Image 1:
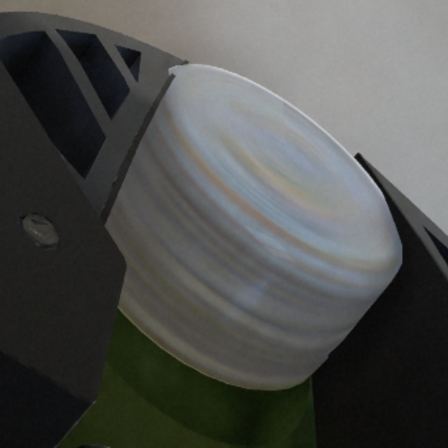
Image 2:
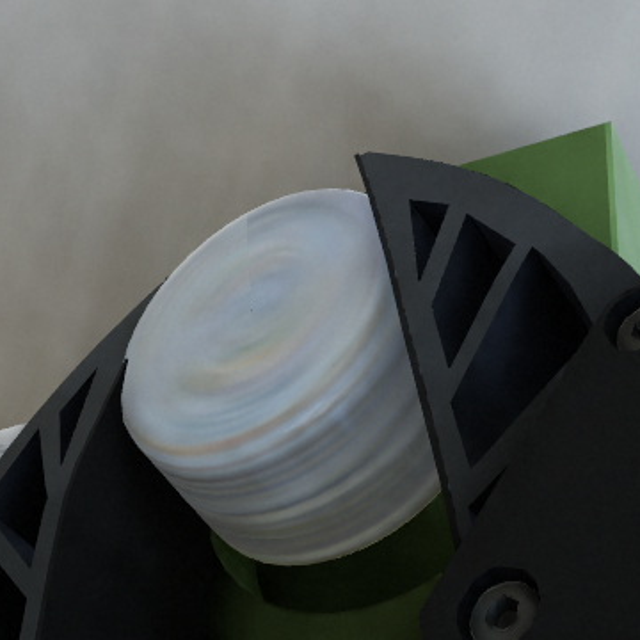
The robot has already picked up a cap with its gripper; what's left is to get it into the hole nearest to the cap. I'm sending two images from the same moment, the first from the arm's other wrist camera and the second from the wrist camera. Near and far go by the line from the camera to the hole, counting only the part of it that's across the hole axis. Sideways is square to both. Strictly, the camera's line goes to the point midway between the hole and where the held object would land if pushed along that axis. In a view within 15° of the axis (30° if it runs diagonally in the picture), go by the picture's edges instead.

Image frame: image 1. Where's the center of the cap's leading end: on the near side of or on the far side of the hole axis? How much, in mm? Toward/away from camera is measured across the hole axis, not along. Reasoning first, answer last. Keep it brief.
Image 1: leading end at (196, 262), hole at (184, 290)
Image 2: leading end at (346, 415), hole at (365, 443)
Let g be the gap along the axis, d the offset away from image 1's camera, and s the offset downward in image 1
s ≈ -1.5 mm
In image 1 it looks 3.8 mm out along the axis: 0.84 g + 0.54 d = 3.8
In image 2 it looks 0.2 mm across the axis (right is positive): 0.68 d + 0.73 s = 0.2
Solving: g = 3.3 mm, d = 1.9 mm
=> 1.9 mm to the far side
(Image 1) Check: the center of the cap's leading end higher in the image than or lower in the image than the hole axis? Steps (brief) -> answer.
Leading end at (196, 262), hole at (184, 290)
Gap along the axis ≈ 3.3 mm
Pushed straight in, it lands at (181, 277)
Its miss has a component of 11.3 px toward the top of the picture
Scale that way ≈ 7.4 px/mm
Offset = 11.3 / 7.4 = 1.5 mm
=> Higher
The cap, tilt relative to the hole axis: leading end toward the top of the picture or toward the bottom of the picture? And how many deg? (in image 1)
5 degrees down
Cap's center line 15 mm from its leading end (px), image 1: (259, 187)
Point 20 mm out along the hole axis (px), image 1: (279, 197)
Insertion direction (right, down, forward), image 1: [-0.58, 0.70, 0.41]
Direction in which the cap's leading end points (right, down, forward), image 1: [-0.52, 0.75, 0.40]
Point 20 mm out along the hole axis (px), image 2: (287, 341)
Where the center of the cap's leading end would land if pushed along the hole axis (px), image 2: (358, 431)
